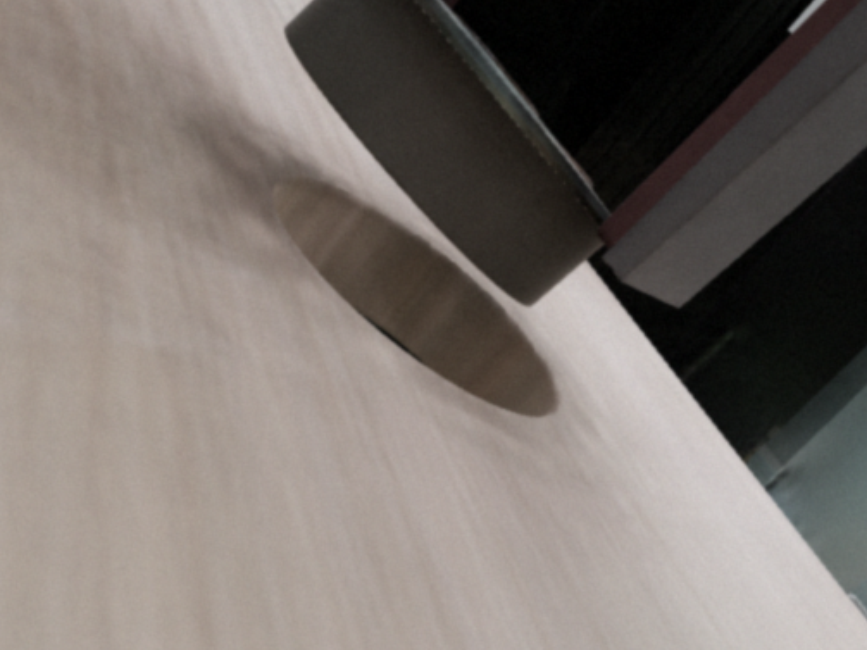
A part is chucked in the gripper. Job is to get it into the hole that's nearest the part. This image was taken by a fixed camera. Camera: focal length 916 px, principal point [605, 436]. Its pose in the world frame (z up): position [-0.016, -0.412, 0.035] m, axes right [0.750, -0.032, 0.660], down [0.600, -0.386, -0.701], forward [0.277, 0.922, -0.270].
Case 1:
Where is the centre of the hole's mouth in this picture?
[428, 294]
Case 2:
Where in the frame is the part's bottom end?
[416, 174]
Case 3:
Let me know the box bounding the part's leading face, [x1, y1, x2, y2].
[283, 27, 530, 307]
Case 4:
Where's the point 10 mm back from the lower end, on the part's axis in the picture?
[477, 119]
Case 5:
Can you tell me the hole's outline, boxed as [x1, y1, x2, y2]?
[276, 178, 557, 414]
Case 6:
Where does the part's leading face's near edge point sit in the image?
[399, 187]
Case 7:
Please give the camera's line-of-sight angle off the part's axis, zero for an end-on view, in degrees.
84
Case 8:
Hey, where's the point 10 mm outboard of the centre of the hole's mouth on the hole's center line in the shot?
[476, 236]
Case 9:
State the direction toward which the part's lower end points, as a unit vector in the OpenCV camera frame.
[-0.77, 0.63, 0.13]
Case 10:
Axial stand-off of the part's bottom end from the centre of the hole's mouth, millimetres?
11.6 mm
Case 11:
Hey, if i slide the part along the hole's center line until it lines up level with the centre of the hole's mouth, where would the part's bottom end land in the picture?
[361, 246]
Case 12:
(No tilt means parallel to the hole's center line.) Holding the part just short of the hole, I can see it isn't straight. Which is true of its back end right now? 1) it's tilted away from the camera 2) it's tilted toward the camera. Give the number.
1
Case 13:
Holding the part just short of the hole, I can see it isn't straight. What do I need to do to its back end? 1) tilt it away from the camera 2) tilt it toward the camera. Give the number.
2
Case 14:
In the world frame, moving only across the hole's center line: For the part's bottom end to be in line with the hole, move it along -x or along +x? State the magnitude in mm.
10.3 mm +x
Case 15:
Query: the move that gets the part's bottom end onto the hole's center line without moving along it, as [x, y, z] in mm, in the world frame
[10.3, 2.1, 0.0]
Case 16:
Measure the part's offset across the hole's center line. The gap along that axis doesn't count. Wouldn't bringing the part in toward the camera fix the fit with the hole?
No
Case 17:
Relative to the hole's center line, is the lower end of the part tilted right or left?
left
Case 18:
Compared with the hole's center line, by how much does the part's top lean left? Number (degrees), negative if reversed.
-9
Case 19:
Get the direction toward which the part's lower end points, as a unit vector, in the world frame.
[-0.16, -0.10, -0.98]
